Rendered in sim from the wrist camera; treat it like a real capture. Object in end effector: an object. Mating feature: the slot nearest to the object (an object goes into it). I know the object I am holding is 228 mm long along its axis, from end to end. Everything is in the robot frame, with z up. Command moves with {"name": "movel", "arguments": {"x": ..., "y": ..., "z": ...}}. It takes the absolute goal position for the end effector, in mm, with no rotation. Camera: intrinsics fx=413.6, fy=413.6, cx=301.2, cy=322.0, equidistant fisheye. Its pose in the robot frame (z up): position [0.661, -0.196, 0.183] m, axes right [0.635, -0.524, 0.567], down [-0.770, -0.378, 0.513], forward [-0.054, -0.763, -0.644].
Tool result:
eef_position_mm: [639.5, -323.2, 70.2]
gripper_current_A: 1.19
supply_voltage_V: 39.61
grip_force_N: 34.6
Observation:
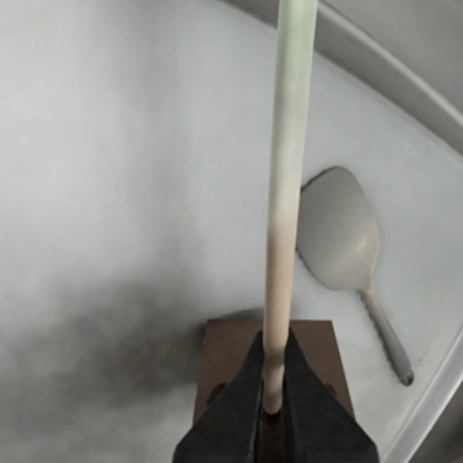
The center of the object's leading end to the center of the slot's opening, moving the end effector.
{"name": "movel", "arguments": {"x": 638.6, "y": -324.1, "z": 70.5}}

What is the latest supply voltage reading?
39.61 V
